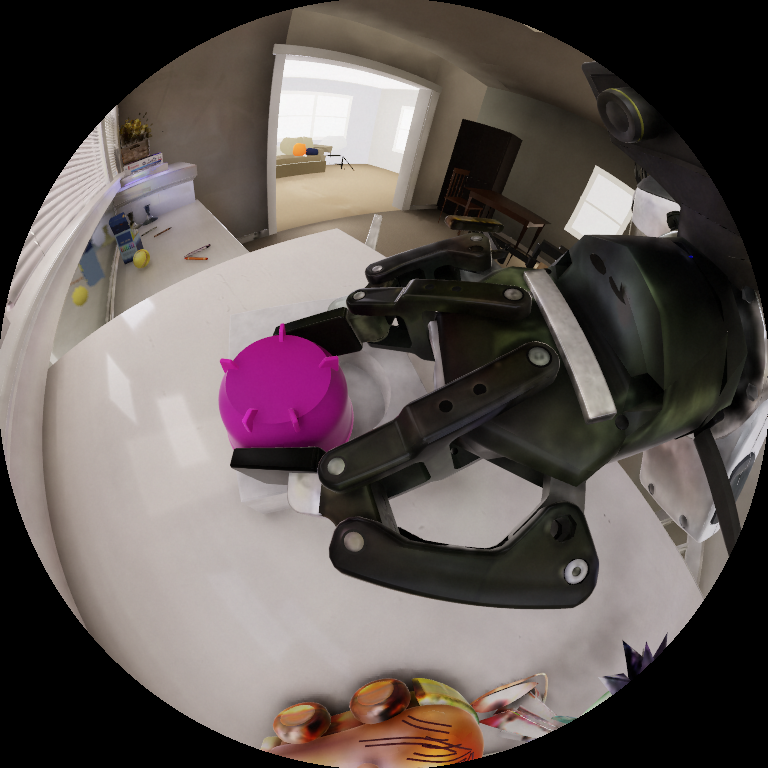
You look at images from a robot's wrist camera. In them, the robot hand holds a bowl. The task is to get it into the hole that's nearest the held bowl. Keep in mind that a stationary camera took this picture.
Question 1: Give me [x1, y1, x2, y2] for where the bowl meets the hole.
[170, 300, 470, 600]
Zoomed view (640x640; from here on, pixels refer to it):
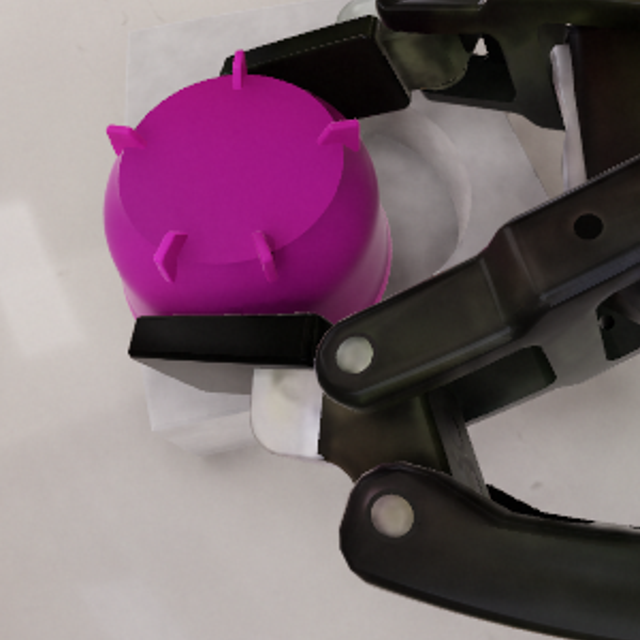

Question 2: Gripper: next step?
Shift the bowl 2.22 cm right and 1.87 cm away from the camera. Then slide it straight in.

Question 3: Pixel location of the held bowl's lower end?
(252, 247)

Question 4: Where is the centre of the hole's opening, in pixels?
(342, 184)

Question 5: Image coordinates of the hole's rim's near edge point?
(362, 305)

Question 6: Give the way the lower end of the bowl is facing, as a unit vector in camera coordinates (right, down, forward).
[-0.16, 0.57, 0.80]

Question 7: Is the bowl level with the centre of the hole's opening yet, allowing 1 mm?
no

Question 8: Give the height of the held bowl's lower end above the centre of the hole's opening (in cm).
0.73 cm

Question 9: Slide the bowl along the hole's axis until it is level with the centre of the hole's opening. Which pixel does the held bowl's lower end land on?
(257, 262)
